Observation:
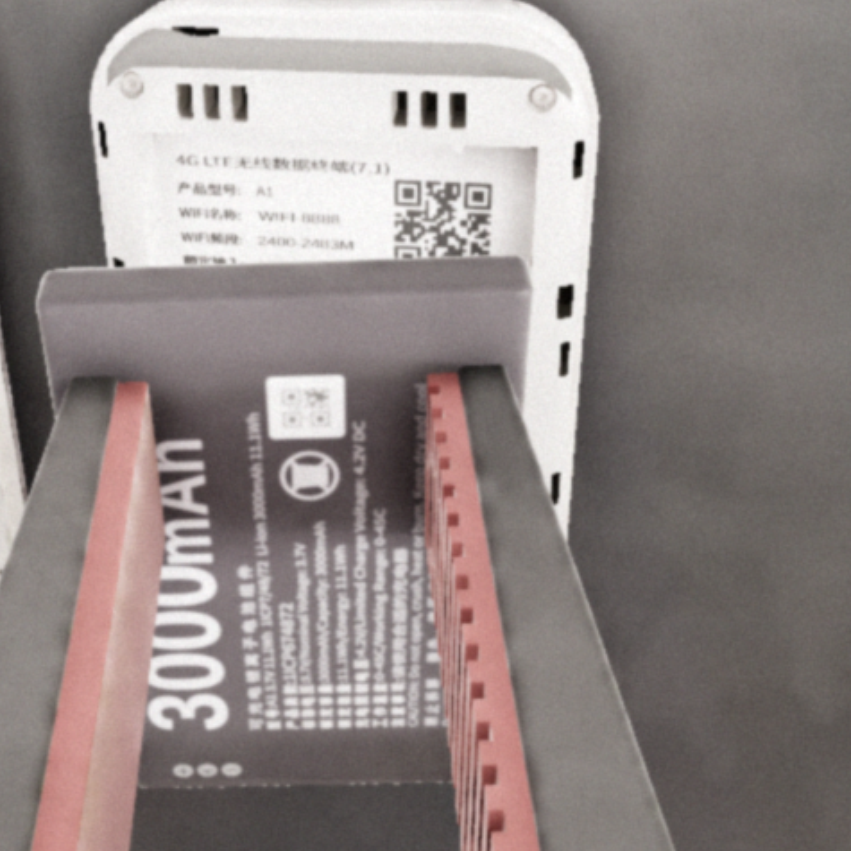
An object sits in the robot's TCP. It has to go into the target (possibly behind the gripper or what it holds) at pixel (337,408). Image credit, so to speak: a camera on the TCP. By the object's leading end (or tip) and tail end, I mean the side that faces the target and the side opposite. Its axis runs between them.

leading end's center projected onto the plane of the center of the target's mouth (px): [339, 391]
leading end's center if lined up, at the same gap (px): [293, 553]
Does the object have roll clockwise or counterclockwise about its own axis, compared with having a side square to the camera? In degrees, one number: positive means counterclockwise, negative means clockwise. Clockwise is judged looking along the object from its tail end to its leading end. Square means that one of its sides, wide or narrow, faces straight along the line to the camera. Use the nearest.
+1
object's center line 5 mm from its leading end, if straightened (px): [287, 561]
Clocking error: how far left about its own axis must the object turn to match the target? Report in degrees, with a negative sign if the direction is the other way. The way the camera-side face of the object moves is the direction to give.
+1
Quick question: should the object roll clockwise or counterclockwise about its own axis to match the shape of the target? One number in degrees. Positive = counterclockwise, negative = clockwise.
+1
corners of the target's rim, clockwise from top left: [132, 127], [542, 143], [513, 649], [179, 614]
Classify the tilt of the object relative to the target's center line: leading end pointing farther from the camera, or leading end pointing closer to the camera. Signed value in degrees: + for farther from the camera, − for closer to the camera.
-3
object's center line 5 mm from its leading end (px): [295, 565]
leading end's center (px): [295, 534]
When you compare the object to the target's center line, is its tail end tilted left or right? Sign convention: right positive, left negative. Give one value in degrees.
+12
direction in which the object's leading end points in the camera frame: [0.01, -0.61, 0.80]
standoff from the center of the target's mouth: 31.5 mm
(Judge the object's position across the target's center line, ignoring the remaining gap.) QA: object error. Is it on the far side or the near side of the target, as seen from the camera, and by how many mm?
Near side, 2.8 mm
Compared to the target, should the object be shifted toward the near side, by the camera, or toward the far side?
Toward the far side, 2.8 mm.
